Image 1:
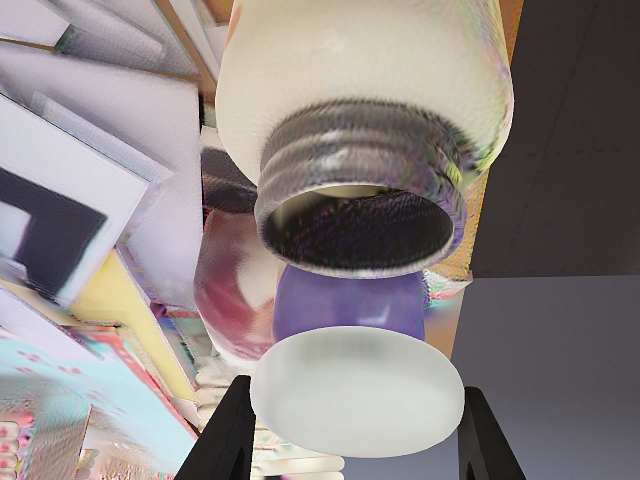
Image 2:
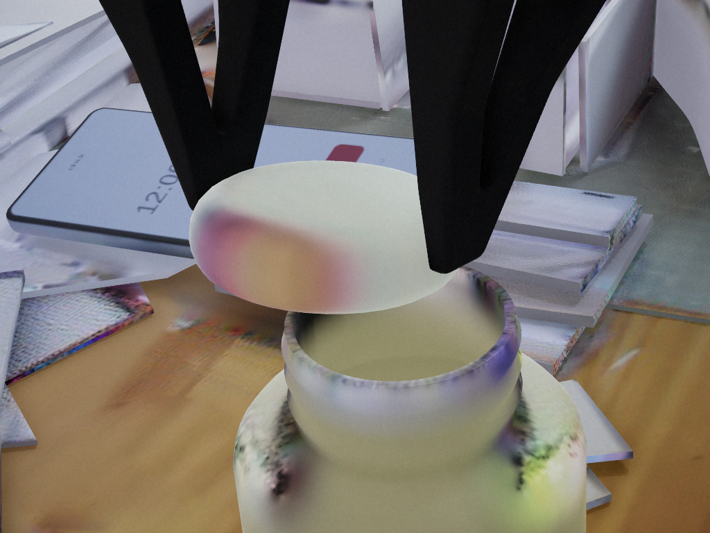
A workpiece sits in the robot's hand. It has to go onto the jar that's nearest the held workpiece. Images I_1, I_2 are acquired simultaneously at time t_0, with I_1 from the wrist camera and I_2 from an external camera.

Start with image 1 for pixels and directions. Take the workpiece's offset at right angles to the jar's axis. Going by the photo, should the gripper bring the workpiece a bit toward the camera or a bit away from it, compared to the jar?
A bit toward the camera, 23.4 mm.
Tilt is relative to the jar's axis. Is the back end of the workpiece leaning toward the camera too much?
Yes
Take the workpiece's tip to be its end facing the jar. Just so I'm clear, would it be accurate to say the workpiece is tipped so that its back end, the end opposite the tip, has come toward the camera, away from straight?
Yes
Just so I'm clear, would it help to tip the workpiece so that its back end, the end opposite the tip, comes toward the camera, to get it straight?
No
